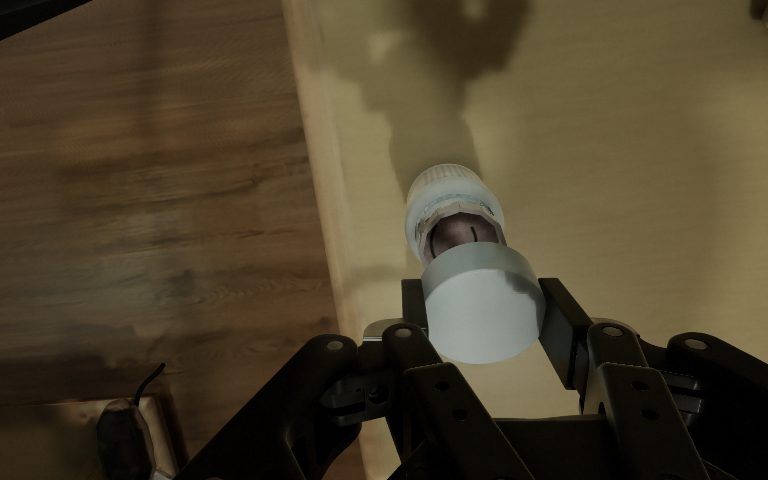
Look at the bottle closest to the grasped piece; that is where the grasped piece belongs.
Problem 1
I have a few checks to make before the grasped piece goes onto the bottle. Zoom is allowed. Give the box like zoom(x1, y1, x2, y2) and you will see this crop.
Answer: zoom(350, 130, 580, 360)
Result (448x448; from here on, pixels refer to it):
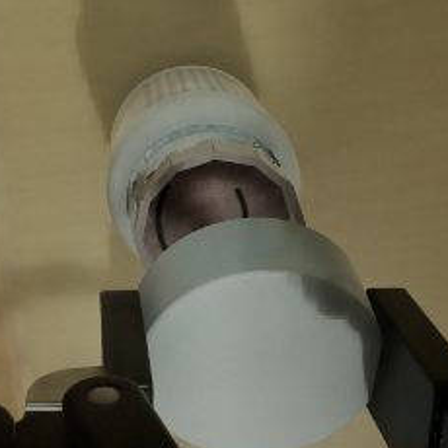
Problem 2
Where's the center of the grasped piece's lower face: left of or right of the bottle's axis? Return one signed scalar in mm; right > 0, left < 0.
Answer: 0.2
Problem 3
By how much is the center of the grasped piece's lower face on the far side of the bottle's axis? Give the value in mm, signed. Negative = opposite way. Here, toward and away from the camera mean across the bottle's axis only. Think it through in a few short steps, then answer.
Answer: Leading end at (246, 312), bottle at (219, 233)
Gap along the axis ≈ 29.6 mm
Pushed straight on, it lands at (229, 260)
Its miss has a component of 29.0 px away from the camera
Scale that way ≈ 4.19 px/mm
Offset = 29.0 / 4.19 = 6.9 mm
So: 6.9
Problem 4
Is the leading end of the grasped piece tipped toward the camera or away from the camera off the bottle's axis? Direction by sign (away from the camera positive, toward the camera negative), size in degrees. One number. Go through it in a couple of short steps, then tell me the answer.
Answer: Leading end at (246, 312)
10 mm back along its center line: (254, 346)
If it were straight, that would be at (253, 334)
The difference has a component of 12.4 px away from the camera
At about 4.96 px/mm, that's 12.4 / 4.96 = 2.5 mm
Its tail end leans asin(2.5 / 10) = 14° that way, so its leading end points toward the camera
So: -14
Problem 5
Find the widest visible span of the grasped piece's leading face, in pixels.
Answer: 231 px
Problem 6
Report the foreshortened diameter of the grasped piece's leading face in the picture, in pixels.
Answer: 178 px
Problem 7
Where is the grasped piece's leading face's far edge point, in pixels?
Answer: (274, 392)
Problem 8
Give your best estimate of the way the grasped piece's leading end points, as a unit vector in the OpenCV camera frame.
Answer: [0.04, -0.53, 0.85]
